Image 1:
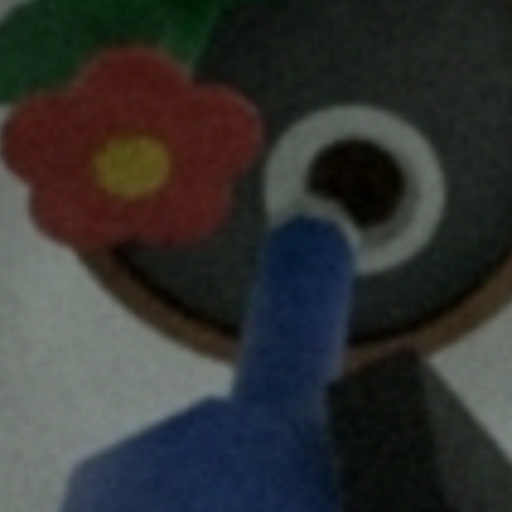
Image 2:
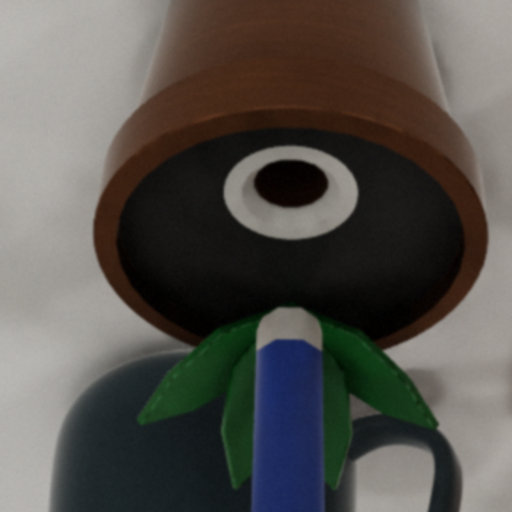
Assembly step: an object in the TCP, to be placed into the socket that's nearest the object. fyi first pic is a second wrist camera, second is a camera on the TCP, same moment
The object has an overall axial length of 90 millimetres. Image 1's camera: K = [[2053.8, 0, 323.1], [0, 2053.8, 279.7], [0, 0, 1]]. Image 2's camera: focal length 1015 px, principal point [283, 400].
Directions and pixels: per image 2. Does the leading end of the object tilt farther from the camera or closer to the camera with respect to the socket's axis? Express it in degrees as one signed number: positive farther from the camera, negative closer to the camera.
+2.9
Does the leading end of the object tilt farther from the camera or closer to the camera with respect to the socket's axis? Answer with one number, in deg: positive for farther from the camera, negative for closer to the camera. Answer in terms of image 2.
+2.9
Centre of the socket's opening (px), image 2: [290, 195]
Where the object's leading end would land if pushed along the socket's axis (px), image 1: [331, 158]
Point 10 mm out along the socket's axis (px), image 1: [346, 222]
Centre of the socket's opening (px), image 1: [353, 191]
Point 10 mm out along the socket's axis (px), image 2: [289, 242]
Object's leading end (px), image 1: [313, 230]
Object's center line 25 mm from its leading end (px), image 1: [293, 337]
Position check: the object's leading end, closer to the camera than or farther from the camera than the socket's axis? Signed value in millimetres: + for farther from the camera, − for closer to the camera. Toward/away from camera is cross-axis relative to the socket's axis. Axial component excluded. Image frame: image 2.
+5.0
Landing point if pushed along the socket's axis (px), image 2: [291, 215]
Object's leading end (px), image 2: [289, 323]
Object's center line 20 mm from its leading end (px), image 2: [288, 431]
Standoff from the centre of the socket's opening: 22.4 mm
